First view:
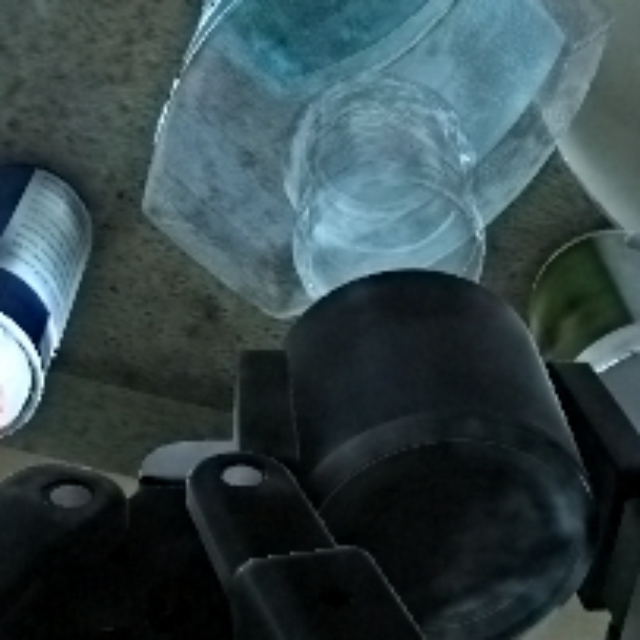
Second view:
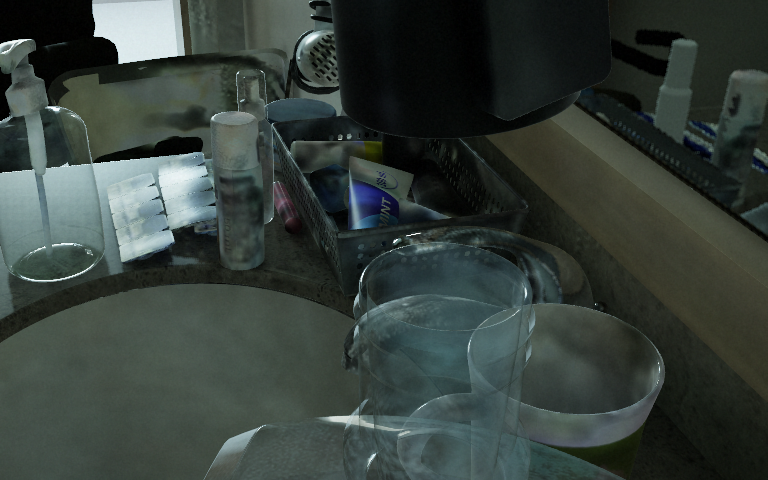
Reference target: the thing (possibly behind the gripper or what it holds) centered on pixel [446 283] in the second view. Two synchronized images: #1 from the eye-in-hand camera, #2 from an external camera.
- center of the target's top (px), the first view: (391,263)
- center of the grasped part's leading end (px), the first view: (406,388)
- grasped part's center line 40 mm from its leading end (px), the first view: (444,545)
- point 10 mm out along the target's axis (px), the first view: (394,291)
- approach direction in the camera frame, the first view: [0.08, -0.47, 0.88]
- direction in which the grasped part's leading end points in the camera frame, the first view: [0.03, -0.38, 0.92]
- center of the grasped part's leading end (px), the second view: (458,94)
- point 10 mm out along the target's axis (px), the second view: (448,238)
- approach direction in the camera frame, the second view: [-0.02, 0.88, 0.48]
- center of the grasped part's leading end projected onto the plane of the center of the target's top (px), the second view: (446,282)
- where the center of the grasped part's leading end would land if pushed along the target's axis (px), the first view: (391,264)
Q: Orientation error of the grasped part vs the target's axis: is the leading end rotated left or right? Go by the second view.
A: right
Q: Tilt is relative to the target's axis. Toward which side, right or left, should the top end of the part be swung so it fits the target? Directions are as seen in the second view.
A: right
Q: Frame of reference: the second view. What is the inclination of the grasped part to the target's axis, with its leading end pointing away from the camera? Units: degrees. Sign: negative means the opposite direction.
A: 1
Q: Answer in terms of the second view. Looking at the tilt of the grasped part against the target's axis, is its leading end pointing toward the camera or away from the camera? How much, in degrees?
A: away, 1°
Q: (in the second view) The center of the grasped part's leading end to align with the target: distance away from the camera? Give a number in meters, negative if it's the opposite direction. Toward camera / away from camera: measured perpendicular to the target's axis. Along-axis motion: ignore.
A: -0.0002
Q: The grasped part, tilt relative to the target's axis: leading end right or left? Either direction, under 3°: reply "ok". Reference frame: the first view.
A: left
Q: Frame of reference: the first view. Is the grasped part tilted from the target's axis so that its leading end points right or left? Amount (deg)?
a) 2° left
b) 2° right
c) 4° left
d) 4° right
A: c
